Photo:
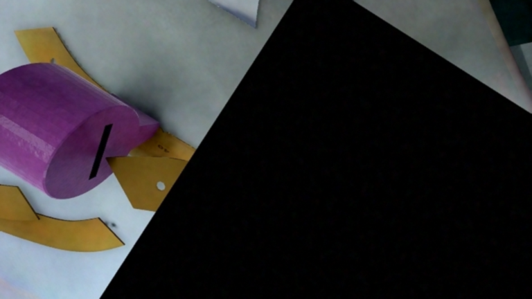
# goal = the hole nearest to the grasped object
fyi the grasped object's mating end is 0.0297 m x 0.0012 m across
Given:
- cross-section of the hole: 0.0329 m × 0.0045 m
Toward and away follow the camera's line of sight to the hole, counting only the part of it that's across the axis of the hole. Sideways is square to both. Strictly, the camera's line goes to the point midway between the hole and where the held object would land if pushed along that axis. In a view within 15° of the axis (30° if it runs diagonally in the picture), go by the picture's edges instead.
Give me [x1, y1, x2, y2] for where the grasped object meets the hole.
[60, 90, 160, 190]
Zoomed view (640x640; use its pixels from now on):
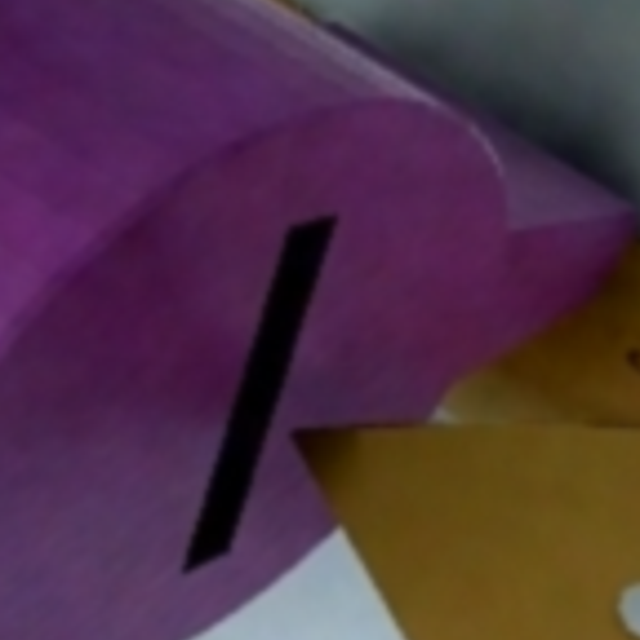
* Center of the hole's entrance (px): (256, 401)
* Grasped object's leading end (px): (294, 429)
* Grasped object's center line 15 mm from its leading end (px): (459, 534)
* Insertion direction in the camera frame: [-0.85, -0.53, 0.00]
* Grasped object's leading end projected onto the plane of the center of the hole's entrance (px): (276, 418)
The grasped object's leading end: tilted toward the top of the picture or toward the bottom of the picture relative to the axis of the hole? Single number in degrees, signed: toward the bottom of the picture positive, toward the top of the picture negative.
-1
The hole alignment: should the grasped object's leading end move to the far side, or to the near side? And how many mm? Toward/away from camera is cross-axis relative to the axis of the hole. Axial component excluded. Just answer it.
3.9 mm to the near side
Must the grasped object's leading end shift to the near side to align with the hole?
Yes
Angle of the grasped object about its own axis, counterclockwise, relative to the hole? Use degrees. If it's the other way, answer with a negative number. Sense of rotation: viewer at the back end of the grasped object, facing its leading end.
-8
